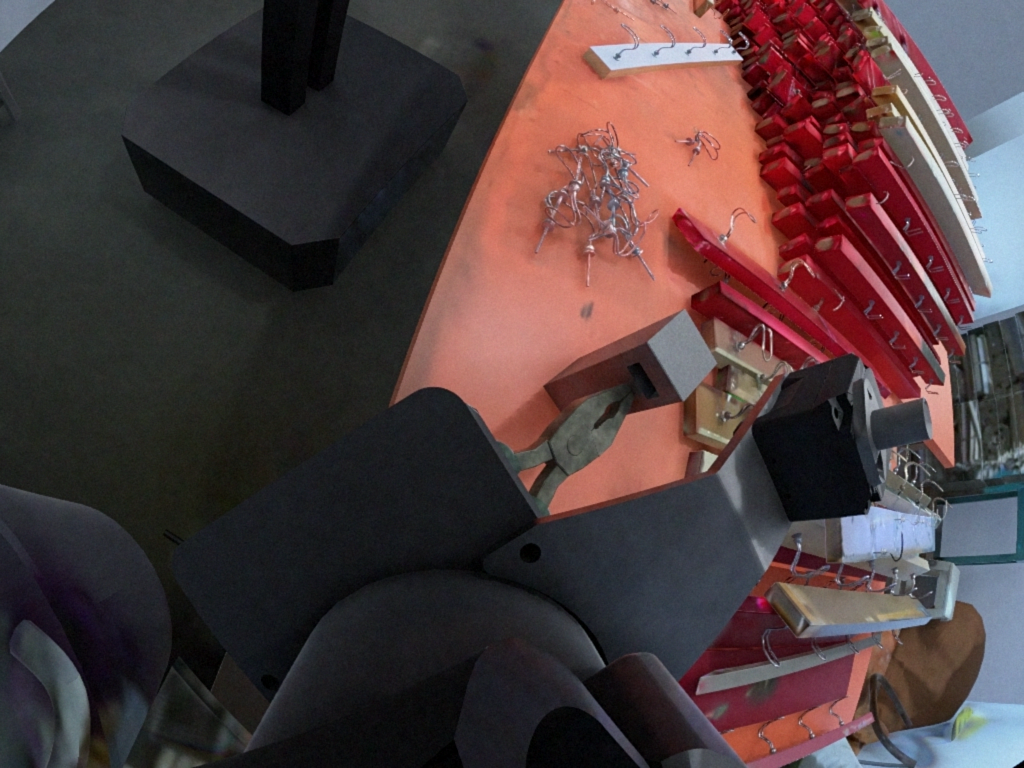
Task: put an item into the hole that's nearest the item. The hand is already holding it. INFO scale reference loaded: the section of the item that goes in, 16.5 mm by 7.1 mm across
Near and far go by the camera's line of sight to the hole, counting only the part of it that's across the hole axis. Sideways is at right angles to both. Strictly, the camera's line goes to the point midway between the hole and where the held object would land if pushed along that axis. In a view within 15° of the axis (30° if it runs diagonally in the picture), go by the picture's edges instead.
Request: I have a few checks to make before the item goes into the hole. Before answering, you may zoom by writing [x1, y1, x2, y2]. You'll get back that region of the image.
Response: [560, 340, 720, 500]
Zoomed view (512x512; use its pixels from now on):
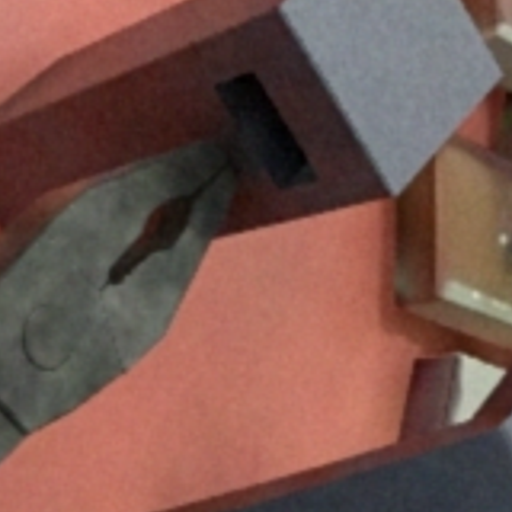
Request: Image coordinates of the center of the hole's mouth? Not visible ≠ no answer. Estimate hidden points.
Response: x=266, y=132
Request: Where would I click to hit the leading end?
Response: x=218, y=162
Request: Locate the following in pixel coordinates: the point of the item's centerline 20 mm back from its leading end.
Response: x=136, y=237
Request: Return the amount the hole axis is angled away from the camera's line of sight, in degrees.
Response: 51
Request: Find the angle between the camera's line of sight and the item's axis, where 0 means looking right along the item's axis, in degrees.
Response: 52
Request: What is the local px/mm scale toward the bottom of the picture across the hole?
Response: 6.9
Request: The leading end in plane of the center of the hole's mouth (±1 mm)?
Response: Yes
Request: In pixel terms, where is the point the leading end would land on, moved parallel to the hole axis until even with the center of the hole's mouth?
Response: x=220, y=160
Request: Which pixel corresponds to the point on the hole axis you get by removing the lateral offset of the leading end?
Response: x=263, y=134
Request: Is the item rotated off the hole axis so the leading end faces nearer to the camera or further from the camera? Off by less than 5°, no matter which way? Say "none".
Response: none
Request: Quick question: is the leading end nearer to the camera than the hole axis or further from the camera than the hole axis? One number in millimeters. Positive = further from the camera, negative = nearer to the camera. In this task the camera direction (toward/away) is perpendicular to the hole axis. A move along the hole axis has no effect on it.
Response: 12
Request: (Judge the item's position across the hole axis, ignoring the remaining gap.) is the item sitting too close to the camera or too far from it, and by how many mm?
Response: too far from the camera, 12 mm
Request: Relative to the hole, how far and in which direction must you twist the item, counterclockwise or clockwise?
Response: Twist it 8° counterclockwise.
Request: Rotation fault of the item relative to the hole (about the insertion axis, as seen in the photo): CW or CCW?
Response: CW
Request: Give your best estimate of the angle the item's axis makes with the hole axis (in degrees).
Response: 1
